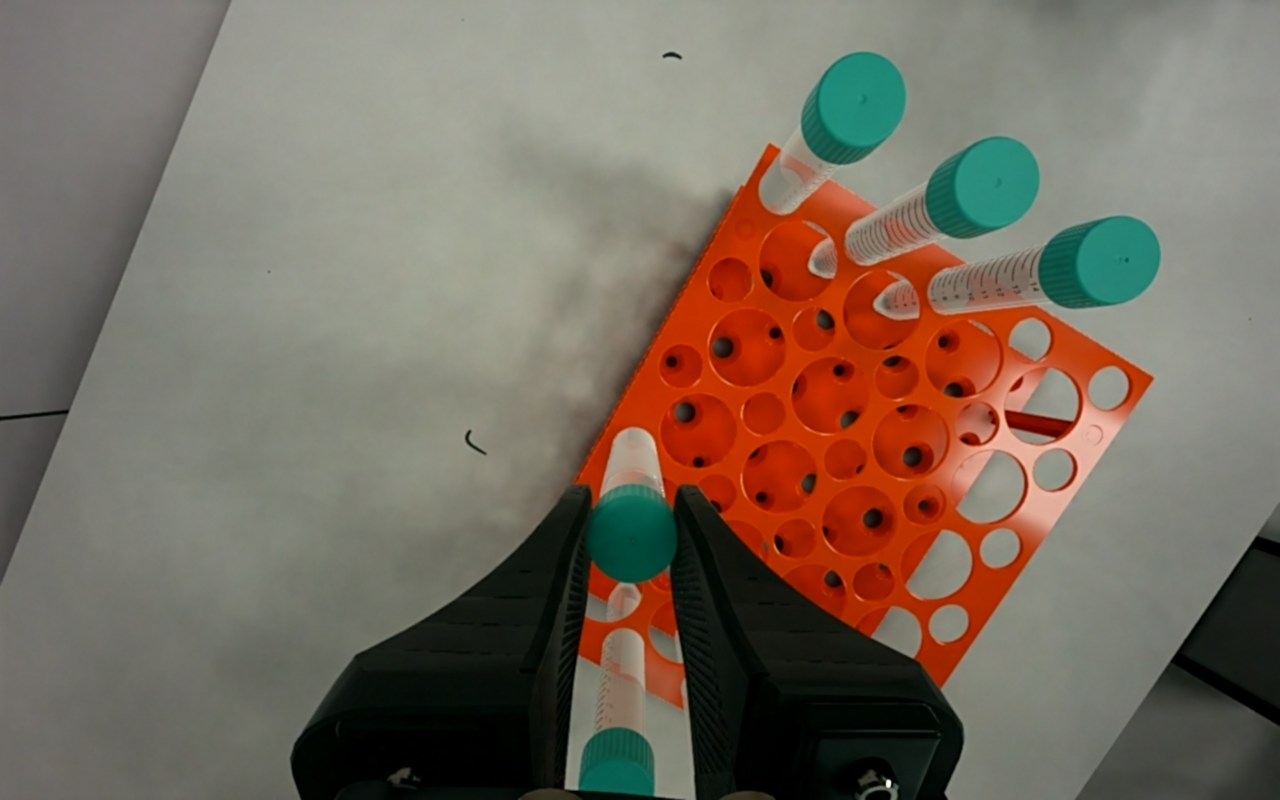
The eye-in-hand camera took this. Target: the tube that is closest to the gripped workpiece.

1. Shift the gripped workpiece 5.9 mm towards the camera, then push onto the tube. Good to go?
No. Swing the gripped workpiece's tail end 2° away from the camera, pivoting on its leading end. Then make that move, and push it straight on.
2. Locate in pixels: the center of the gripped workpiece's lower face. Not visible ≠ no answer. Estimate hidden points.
(632, 525)
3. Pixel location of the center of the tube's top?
(632, 499)
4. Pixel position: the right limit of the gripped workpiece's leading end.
(675, 526)
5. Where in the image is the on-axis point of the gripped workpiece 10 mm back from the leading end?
(632, 539)
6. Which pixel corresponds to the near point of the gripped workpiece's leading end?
(634, 482)
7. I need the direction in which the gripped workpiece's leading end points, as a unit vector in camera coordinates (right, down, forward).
[-0.01, -0.07, 1.00]
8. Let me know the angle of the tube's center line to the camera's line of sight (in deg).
18°
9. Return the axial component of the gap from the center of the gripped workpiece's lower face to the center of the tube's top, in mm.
2.4 mm
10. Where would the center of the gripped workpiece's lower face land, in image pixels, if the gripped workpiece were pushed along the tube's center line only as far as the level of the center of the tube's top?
(632, 521)
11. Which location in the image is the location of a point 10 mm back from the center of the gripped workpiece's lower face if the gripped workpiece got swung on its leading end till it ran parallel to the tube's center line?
(632, 541)
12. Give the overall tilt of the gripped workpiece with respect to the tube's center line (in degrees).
2°
